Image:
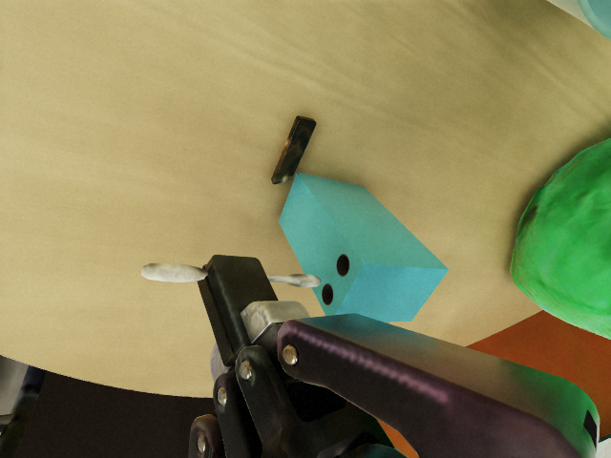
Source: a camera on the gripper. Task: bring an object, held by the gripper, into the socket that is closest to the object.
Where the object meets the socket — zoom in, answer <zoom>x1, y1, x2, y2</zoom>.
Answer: <zoom>250, 210, 370, 330</zoom>
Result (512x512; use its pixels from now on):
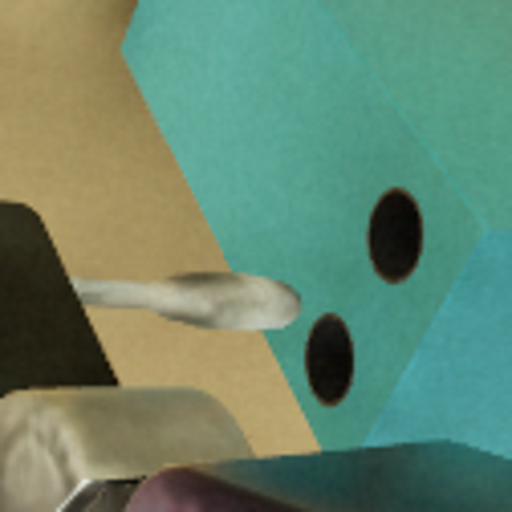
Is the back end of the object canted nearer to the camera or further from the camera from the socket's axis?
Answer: nearer
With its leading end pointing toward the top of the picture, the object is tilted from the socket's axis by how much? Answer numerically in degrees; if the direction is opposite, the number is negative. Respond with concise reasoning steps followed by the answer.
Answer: Leading end at [295, 305]
30 mm back along its center line: [88, 292]
If it were straight, that would be at [50, 297]
The difference has a component of 4.2 px toward the top of the picture
At about 9.91 px/mm, that's 4.2 / 9.91 = 0.4 mm
Its back end leans asin(0.4 / 30) = 1° that way, so its leading end points toward the bottom of the picture
=> -1
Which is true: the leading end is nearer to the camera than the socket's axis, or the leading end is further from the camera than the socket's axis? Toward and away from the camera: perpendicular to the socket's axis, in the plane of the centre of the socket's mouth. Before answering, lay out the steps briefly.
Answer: Leading end at [295, 305], socket at [329, 359]
Gap along the axis ≈ 6.2 mm
Pushed straight in, it lands at [339, 306]
Its miss has a component of 10.3 px nearer to the camera
Scale that way ≈ 4.68 px/mm
Offset = 10.3 / 4.68 = 2.2 mm
=> nearer
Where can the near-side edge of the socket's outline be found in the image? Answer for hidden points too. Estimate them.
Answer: [352, 360]
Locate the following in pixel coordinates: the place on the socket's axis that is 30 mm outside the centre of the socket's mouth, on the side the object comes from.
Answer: [93, 357]
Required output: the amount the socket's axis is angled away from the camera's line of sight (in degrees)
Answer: 57
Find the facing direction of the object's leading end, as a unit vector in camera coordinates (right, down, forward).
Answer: [0.72, 0.16, 0.68]
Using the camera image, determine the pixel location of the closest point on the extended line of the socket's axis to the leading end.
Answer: [284, 359]
